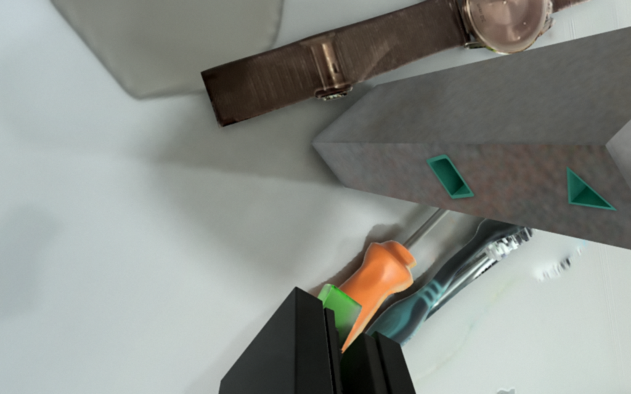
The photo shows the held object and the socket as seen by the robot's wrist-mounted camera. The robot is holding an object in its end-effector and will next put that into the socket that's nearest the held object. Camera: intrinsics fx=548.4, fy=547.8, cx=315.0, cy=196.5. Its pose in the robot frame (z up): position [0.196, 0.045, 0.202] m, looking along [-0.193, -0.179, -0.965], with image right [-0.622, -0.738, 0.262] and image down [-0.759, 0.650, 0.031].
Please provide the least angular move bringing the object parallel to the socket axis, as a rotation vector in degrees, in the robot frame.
[-9, 0, -17]
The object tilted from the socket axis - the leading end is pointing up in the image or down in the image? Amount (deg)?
Up, 19°
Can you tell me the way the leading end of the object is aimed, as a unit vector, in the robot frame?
[0.29, -0.94, -0.15]
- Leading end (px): [344, 292]
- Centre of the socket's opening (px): [449, 177]
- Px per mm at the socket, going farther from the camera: 1.6
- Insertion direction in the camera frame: [0.74, -0.65, 0.18]
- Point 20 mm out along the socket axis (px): [388, 234]
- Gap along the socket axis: 36.1 mm
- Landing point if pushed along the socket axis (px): [457, 187]
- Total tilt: 19°
